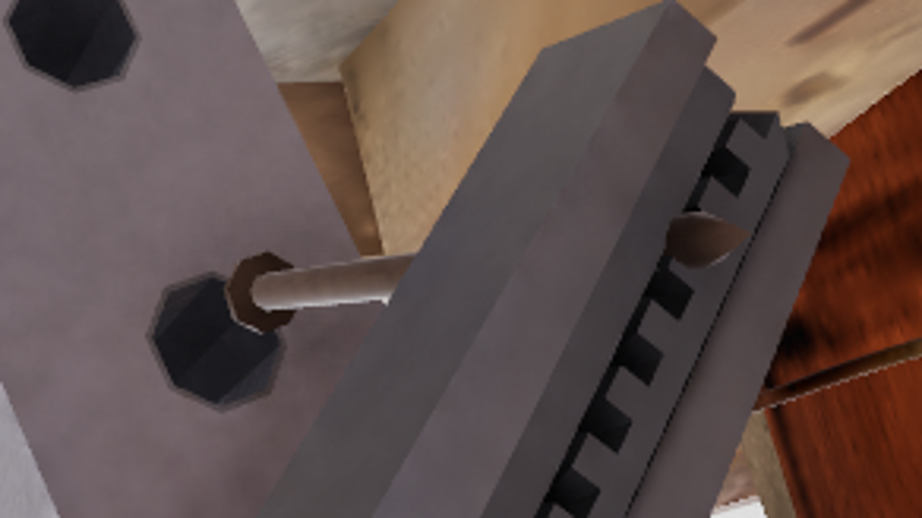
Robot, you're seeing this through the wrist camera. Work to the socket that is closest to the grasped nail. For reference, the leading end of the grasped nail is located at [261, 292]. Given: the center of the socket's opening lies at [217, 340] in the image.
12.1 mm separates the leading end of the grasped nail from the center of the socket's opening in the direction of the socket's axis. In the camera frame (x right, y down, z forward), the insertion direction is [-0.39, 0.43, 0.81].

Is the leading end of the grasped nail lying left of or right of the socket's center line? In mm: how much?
left, 0.5 mm

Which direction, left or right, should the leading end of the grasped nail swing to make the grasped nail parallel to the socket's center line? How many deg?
right, 3.8°

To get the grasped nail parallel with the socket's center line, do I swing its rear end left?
yes

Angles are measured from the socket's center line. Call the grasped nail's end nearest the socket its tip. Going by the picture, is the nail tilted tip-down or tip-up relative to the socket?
tip-up

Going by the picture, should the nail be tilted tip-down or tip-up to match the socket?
tip-down

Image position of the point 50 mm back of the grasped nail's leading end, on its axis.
[614, 250]

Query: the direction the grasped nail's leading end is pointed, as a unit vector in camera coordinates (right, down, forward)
[-0.44, 0.12, 0.89]

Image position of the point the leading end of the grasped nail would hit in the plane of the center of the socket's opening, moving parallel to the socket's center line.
[211, 342]

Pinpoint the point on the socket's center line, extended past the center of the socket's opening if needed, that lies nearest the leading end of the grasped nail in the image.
[267, 290]
